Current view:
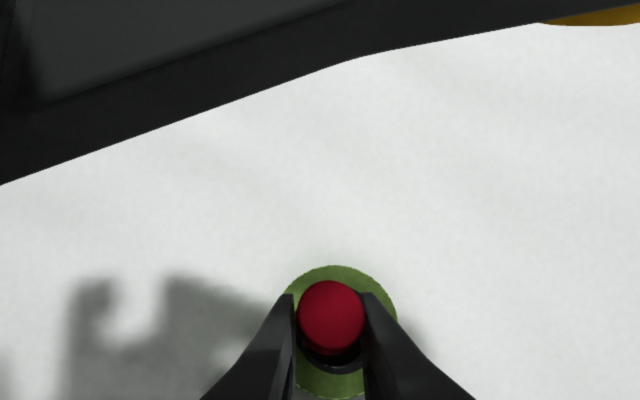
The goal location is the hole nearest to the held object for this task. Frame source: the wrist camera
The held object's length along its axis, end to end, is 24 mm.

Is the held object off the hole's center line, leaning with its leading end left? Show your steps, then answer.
Leading end at [327, 320]
20 mm back along its center line: [337, 316]
If it were straight, that would be at [332, 314]
The difference has a component of 4.2 px right
At about 4.42 px/mm, that's 4.2 / 4.42 = 1.0 mm
Its back end leans asin(1.0 / 20) = 3° that way, so its leading end points left
Final answer: yes
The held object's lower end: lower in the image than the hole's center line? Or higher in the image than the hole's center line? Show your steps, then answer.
Leading end at [327, 320], hole at [335, 328]
Gap along the axis ≈ 5.4 mm
Pushed straight in, it lands at [326, 321]
Its miss has a component of 7.1 px toward the top of the picture
Scale that way ≈ 3.69 px/mm
Offset = 7.1 / 3.69 = 1.9 mm
Final answer: higher
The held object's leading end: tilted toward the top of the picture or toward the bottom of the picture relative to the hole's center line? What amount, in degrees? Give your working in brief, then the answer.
Leading end at [327, 320]
20 mm back along its center line: [337, 316]
If it were straight, that would be at [332, 314]
The difference has a component of 2.5 px toward the bottom of the picture
At about 4.58 px/mm, that's 2.5 / 4.58 = 0.5 mm
Its back end leans asin(0.5 / 20) = 1° that way, so its leading end points toward the top of the picture
Final answer: up, 1 deg
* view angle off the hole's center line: 5 deg
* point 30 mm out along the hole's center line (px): [346, 321]
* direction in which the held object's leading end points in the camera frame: [-0.09, 0.31, 0.95]
